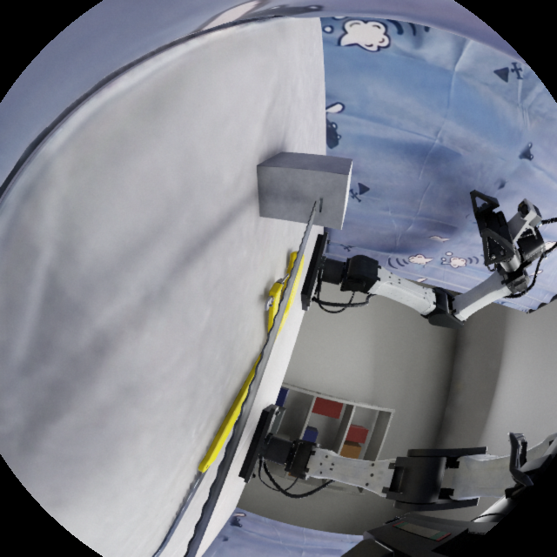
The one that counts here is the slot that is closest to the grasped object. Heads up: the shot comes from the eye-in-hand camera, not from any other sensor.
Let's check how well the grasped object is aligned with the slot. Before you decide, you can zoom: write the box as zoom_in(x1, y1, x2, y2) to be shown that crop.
zoom_in(270, 170, 370, 270)
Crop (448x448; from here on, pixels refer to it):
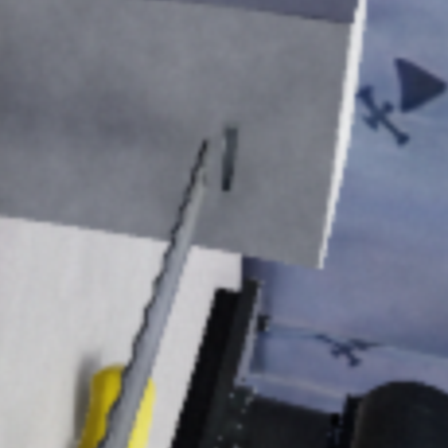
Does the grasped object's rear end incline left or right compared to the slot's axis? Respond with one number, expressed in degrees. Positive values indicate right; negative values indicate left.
4
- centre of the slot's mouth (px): [227, 159]
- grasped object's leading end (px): [209, 157]
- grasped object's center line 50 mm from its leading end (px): [156, 320]
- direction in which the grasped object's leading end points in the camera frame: [0.27, -0.66, 0.70]
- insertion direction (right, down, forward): [0.33, -0.64, 0.69]
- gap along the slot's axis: 2.1 mm
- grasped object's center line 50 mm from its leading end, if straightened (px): [128, 313]
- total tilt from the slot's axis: 4°
